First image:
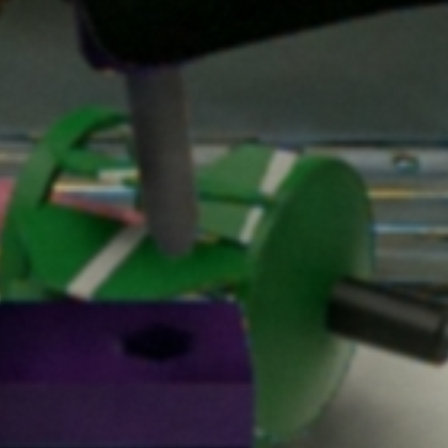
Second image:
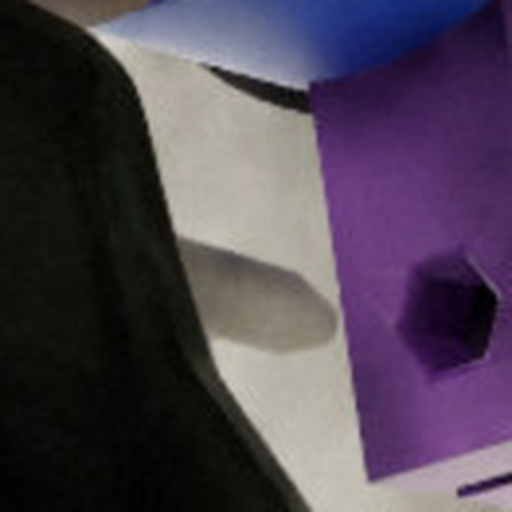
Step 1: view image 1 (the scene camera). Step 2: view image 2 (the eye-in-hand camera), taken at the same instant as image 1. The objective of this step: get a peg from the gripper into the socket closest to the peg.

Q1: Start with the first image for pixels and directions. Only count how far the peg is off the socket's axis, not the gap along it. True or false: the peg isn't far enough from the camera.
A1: True
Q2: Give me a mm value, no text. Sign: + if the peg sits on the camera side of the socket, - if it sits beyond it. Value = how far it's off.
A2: 1.6
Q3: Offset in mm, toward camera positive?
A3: 1.6 mm
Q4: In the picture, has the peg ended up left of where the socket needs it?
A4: No
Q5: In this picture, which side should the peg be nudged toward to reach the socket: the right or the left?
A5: It should be nudged toward the left.
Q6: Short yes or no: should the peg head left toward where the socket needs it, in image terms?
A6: Yes
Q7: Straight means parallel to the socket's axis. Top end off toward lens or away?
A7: toward
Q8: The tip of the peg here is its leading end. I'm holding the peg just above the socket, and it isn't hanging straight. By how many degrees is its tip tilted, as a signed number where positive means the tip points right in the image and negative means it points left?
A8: 6°
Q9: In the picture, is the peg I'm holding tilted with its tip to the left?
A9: No
